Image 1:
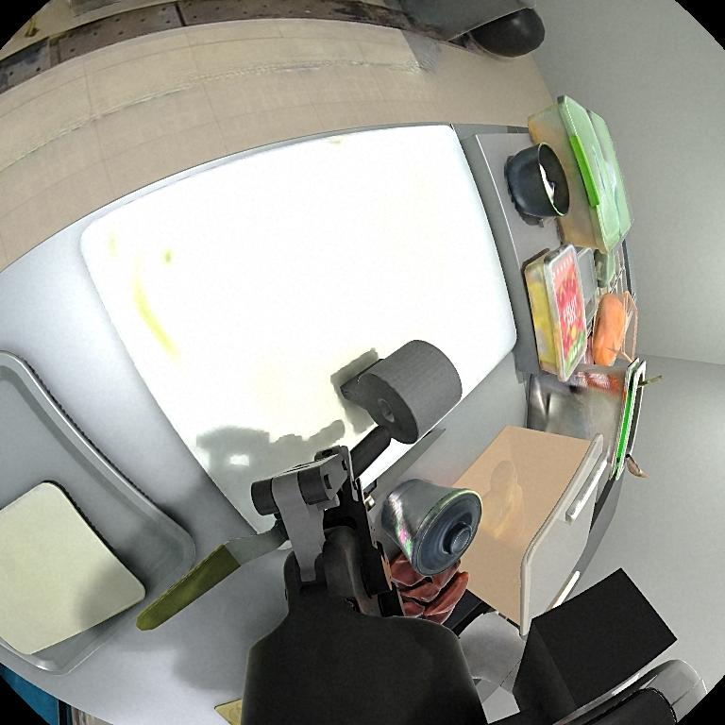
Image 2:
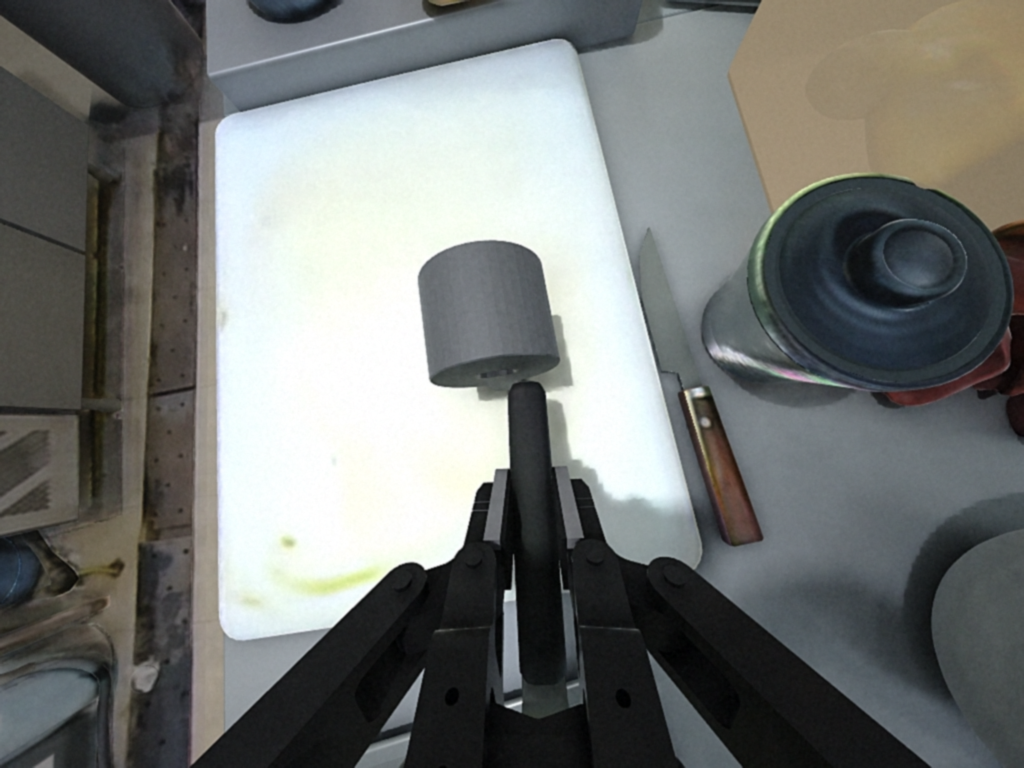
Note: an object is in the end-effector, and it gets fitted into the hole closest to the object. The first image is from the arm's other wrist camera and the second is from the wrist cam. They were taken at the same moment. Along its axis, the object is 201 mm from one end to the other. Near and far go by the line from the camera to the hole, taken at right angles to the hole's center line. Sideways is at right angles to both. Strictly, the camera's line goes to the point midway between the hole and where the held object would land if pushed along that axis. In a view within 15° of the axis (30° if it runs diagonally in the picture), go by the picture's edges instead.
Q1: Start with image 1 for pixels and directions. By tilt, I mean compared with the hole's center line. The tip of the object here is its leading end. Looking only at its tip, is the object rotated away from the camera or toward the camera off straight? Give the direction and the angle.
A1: Away from the camera, 16°

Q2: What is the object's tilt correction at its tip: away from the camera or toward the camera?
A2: The tip needs 16° toward the camera.

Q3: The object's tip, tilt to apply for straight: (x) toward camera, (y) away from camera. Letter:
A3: x

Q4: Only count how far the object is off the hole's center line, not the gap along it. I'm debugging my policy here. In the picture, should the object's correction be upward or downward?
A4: Upward

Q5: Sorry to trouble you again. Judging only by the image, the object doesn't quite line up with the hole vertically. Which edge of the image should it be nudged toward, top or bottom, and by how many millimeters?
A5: Top, 12 mm
